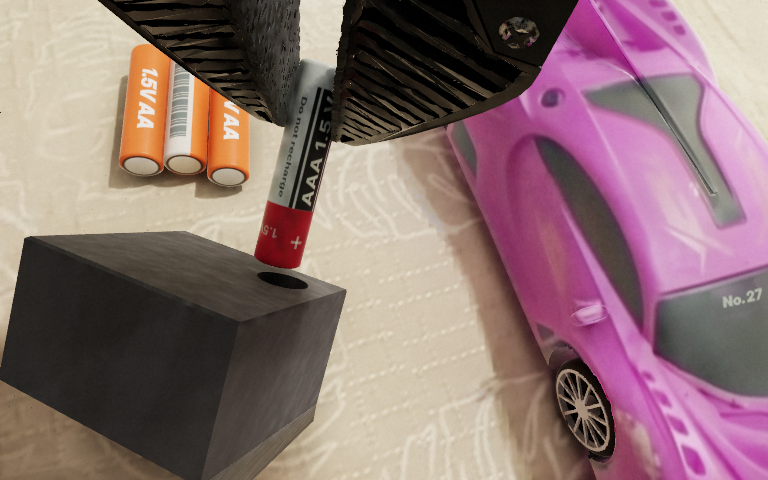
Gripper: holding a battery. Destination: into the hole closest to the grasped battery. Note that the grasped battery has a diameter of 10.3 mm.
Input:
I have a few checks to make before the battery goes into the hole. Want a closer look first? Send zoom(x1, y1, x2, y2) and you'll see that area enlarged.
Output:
zoom(130, 110, 380, 360)
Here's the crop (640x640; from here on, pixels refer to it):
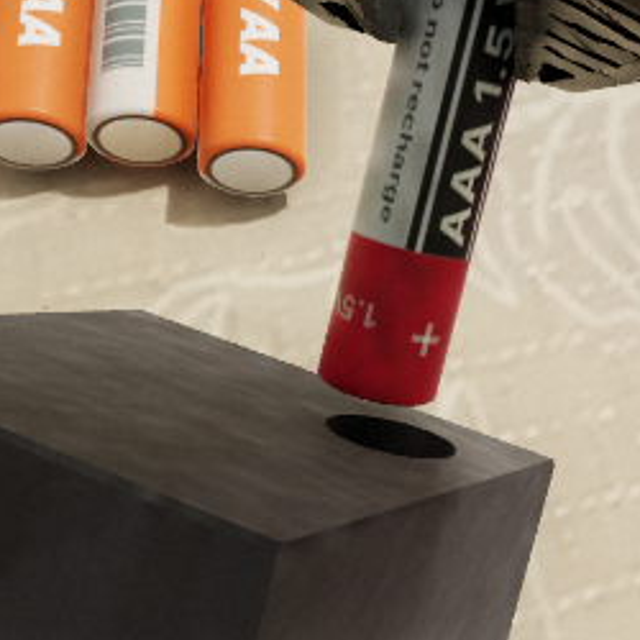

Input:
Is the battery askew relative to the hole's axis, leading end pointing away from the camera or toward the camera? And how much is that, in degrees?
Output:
Away, 1°

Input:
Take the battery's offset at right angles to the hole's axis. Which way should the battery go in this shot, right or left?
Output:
It should go right.

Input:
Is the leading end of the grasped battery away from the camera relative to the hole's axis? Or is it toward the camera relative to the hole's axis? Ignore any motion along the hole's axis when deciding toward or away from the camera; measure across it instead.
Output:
Toward

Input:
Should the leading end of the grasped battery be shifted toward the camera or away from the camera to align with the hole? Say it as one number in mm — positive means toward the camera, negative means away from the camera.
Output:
-4.2

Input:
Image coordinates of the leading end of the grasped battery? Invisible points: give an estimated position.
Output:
(372,401)

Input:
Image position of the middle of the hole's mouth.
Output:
(391,436)

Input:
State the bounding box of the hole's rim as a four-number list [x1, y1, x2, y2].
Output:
[324, 414, 456, 459]

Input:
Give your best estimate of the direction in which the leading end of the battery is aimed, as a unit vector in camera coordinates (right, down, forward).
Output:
[-0.26, 0.95, 0.15]

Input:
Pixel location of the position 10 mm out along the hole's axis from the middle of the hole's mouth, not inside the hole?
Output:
(418,329)

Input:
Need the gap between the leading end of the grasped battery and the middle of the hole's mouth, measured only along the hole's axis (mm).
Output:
3.7 mm

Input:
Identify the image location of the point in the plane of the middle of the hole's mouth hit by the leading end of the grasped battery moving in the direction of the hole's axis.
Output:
(362,441)

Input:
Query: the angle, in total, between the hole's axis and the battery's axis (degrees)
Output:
1°
